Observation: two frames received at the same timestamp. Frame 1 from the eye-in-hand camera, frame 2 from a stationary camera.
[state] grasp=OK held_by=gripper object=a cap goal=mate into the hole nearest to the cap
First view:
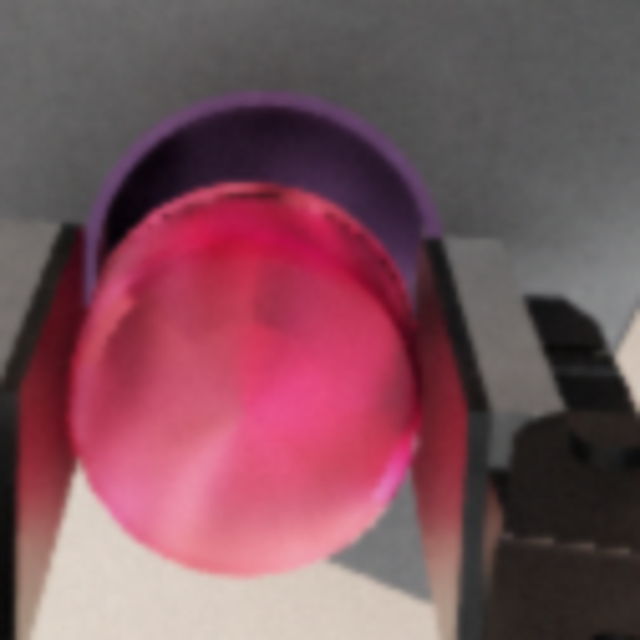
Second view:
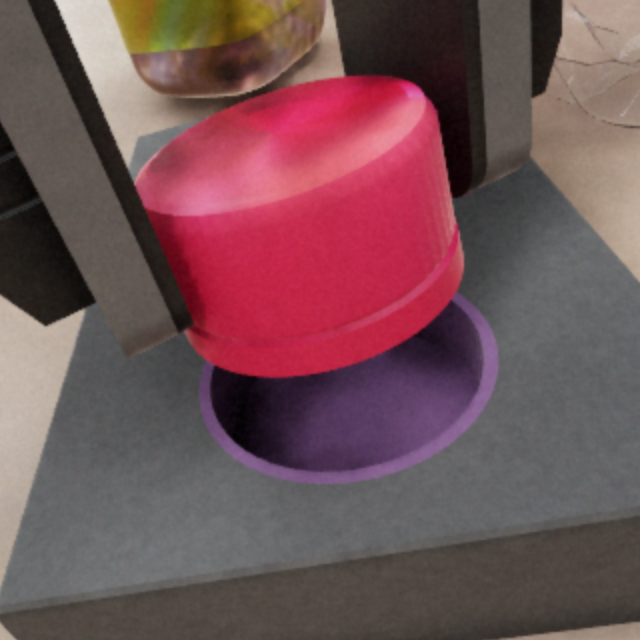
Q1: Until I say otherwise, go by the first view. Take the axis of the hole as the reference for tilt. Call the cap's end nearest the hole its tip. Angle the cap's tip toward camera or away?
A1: toward

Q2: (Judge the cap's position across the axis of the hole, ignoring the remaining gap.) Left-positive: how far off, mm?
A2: 1 mm

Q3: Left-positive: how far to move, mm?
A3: -1 mm

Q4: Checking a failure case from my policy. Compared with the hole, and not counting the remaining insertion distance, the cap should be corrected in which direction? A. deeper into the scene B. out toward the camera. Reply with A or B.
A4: B
